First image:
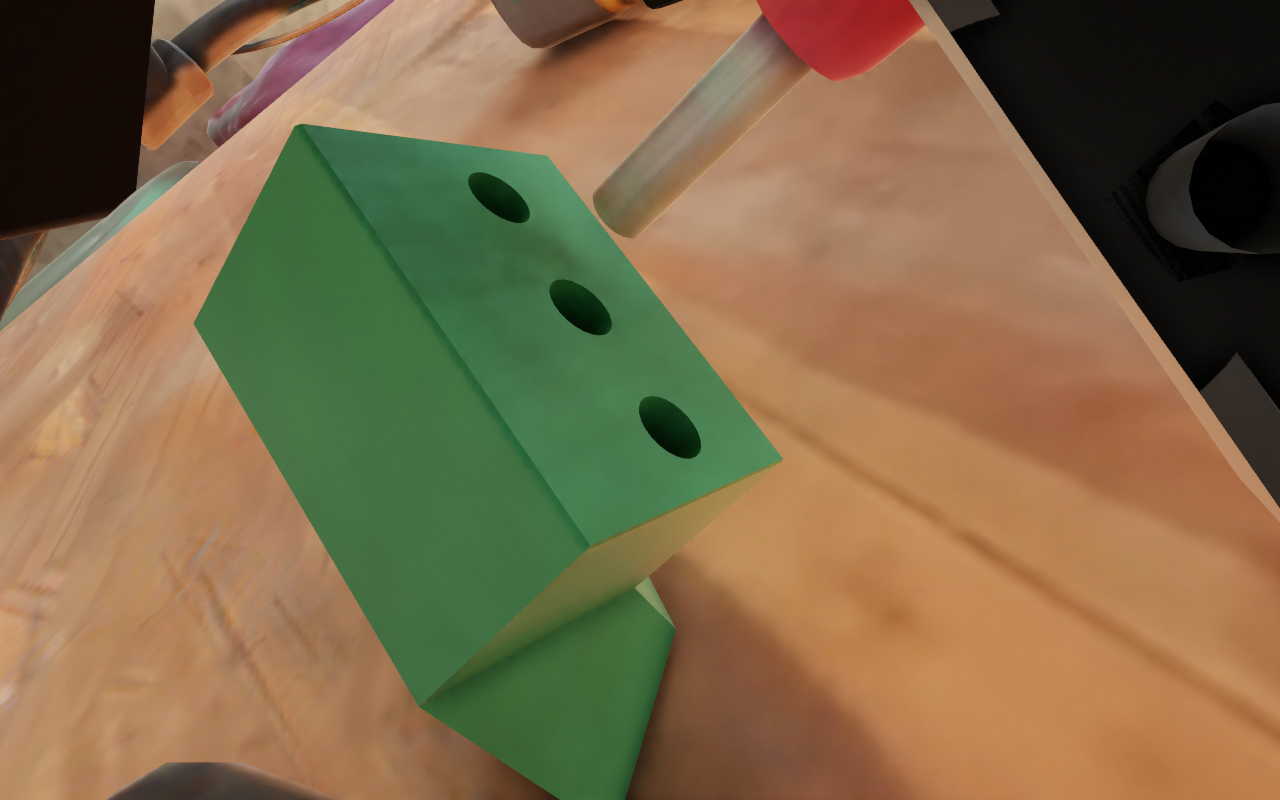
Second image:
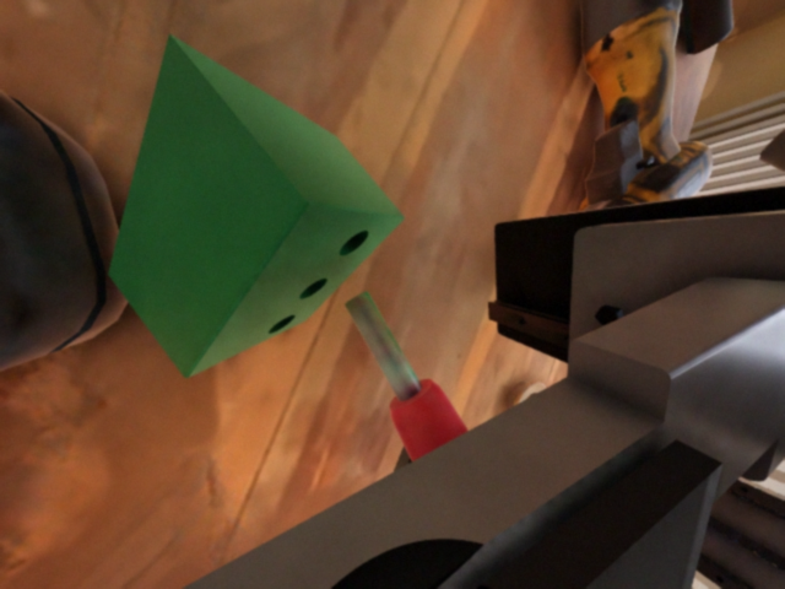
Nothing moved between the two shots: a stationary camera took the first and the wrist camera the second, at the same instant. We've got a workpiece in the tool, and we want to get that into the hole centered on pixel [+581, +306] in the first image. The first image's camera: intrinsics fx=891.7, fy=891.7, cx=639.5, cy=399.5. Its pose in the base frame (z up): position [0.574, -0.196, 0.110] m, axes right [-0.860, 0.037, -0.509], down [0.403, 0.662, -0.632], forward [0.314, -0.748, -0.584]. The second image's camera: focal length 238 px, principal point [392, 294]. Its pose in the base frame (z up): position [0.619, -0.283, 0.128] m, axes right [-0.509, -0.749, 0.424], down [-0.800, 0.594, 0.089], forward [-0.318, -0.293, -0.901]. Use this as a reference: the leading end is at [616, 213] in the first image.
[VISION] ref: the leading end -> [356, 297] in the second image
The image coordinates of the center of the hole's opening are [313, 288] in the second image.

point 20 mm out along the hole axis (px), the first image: [680, 188]
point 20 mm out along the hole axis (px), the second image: [357, 343]
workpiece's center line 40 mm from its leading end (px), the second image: [426, 421]
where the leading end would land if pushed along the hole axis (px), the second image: [335, 272]
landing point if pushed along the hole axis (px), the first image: [573, 267]

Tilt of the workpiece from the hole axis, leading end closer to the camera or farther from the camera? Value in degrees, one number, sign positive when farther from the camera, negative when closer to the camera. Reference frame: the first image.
7.6

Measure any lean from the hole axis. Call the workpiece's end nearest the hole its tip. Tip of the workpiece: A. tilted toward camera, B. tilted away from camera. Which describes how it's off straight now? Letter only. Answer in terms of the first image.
B

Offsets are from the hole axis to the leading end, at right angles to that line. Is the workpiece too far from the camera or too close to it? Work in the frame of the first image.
Too far from the camera, by 6.7 mm.

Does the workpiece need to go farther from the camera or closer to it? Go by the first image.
Closer to the camera, by 6.7 mm.

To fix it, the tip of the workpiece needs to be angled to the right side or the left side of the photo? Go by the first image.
It needs to be angled to the right side.
